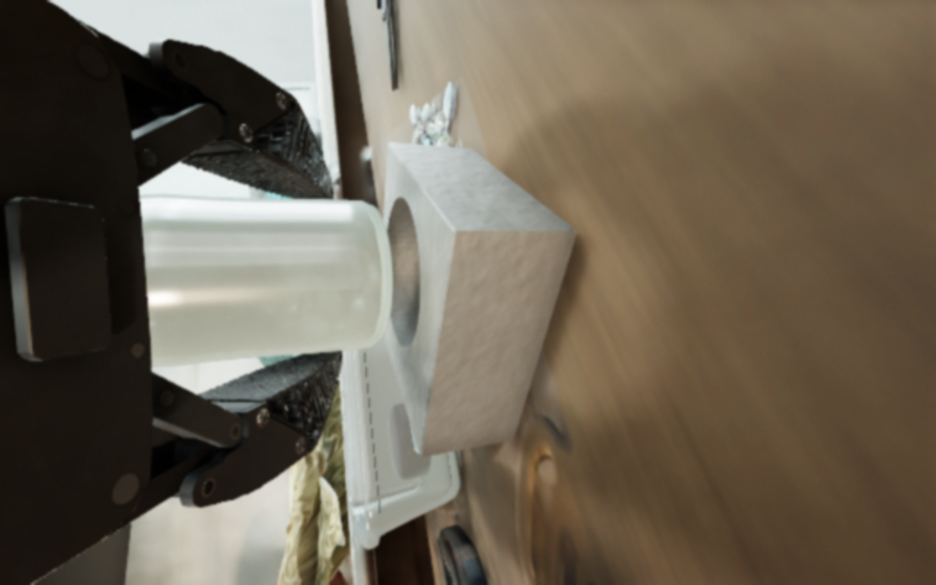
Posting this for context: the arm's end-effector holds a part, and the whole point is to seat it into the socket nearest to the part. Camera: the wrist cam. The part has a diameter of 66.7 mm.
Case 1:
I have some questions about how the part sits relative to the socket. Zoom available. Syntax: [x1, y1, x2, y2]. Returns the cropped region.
[100, 50, 560, 510]
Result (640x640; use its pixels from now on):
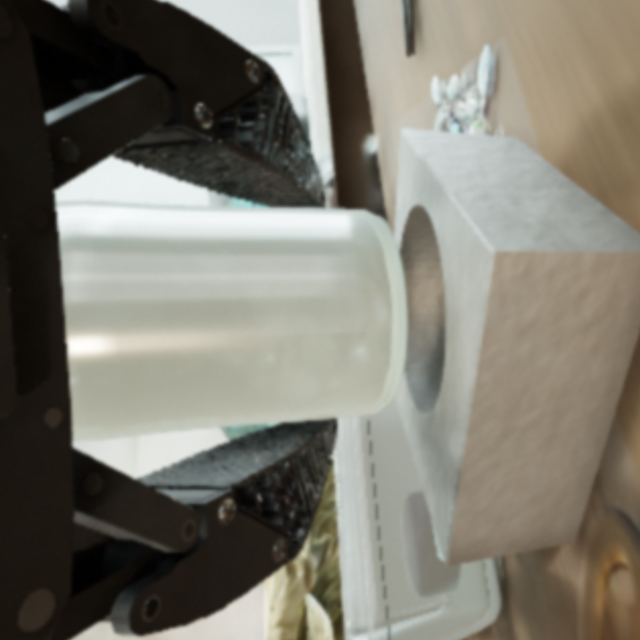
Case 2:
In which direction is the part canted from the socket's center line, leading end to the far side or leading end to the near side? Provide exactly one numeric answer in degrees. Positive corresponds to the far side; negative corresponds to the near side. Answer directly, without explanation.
4
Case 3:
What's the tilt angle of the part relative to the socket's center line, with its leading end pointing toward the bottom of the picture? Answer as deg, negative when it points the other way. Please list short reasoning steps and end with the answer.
Leading end at (385, 312)
50 mm back along its center line: (219, 317)
If it were straight, that would be at (219, 317)
The difference has a component of 0.3 px toward the top of the picture
At about 3.33 px/mm, that's 0.3 / 3.33 = 0.1 mm
Its back end leans asin(0.1 / 50) = 0° that way
So: 0
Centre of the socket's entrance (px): (418, 311)
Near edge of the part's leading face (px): (411, 312)
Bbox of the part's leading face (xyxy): [365, 221, 411, 402]
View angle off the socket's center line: 77 deg
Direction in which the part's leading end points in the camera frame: [0.90, -0.05, 0.43]
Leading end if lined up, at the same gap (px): (391, 311)
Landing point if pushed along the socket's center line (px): (411, 312)
